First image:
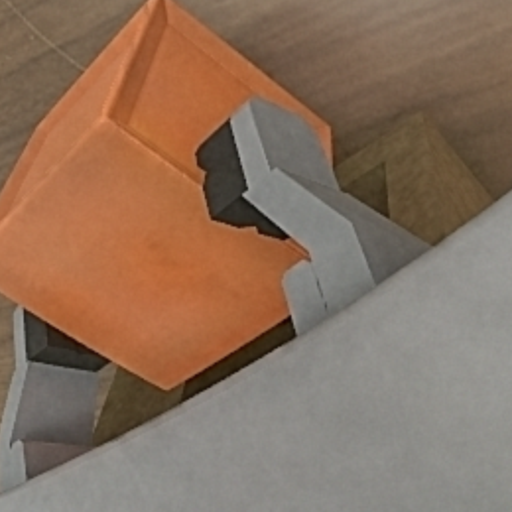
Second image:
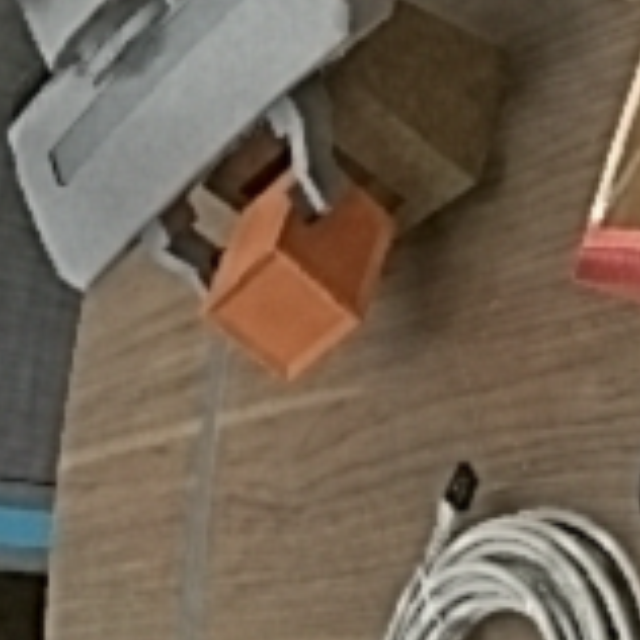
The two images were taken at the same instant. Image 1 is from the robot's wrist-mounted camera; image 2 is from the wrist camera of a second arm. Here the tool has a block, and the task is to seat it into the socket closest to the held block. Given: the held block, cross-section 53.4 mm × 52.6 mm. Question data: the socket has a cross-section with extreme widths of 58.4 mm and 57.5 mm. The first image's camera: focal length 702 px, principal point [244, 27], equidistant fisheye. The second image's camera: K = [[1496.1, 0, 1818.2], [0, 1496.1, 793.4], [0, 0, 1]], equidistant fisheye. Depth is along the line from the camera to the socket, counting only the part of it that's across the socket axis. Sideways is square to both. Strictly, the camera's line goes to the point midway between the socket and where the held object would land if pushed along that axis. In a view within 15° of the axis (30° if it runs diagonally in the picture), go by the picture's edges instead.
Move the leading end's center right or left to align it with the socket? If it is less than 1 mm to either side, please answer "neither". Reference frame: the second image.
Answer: left
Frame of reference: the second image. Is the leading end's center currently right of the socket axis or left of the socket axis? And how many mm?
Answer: 2.4 mm right
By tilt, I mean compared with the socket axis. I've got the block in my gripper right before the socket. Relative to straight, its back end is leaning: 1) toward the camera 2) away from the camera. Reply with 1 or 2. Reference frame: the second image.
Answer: 1
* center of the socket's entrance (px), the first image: [287, 288]
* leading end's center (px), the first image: [253, 258]
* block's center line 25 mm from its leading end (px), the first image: [168, 200]
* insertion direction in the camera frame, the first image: [0.65, 0.73, 0.19]
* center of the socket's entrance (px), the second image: [320, 194]
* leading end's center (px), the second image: [318, 217]
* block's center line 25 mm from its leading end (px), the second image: [300, 262]
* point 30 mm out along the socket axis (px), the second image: [299, 256]
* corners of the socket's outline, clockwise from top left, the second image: [236, 190], [312, 126], [407, 200], [329, 256]
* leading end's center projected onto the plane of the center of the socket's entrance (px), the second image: [325, 195]
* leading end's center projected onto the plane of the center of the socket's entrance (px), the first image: [282, 285]
